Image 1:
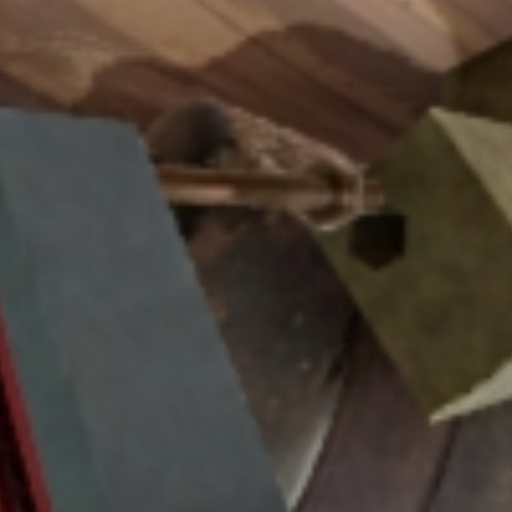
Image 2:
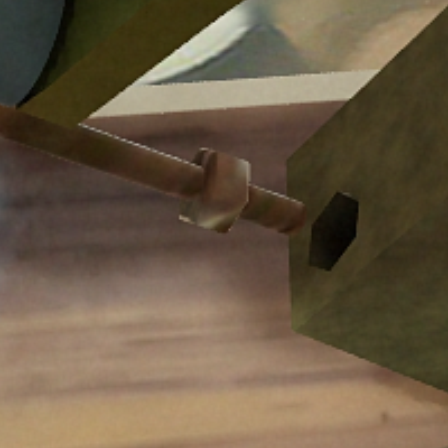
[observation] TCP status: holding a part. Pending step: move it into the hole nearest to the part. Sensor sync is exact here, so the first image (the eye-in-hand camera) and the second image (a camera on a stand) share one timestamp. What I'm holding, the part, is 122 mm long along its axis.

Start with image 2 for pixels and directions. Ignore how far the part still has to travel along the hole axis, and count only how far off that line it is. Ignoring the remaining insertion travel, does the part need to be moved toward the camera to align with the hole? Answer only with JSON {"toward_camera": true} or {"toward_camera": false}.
{"toward_camera": true}
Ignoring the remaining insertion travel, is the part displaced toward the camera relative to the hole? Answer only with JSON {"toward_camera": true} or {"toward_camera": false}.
{"toward_camera": false}
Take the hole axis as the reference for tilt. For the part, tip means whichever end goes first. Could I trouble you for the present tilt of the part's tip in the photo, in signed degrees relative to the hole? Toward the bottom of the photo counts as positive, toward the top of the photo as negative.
-4.5°
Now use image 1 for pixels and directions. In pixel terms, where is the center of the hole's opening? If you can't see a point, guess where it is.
(377, 234)
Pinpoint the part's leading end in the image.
(373, 195)
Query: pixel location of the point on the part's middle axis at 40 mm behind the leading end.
(208, 186)
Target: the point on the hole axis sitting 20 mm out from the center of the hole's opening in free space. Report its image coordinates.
(312, 234)
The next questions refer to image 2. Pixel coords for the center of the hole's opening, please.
(333, 230)
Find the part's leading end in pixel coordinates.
(297, 219)
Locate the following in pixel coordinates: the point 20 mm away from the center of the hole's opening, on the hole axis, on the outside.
(198, 170)
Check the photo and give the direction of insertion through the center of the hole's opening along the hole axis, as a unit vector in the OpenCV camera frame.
[0.76, 0.31, 0.57]
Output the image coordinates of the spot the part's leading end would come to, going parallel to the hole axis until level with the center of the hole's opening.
(310, 225)
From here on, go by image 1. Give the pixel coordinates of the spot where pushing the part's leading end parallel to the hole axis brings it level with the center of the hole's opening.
(379, 196)
